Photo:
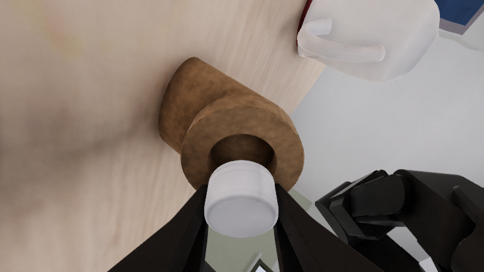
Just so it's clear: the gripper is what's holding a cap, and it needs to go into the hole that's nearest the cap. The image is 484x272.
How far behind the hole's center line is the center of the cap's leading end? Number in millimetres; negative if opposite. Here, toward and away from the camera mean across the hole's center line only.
8.9

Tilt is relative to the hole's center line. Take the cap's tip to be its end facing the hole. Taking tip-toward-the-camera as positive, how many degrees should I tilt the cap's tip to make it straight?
-6 degrees

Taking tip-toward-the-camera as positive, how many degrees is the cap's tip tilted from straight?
6 degrees
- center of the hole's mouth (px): x=242, y=164
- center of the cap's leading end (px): x=241, y=181
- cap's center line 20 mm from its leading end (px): x=241, y=215
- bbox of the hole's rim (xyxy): [207, 133, 277, 190]
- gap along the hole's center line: 2.5 mm
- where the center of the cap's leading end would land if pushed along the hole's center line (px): x=241, y=178
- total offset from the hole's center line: 8.9 mm
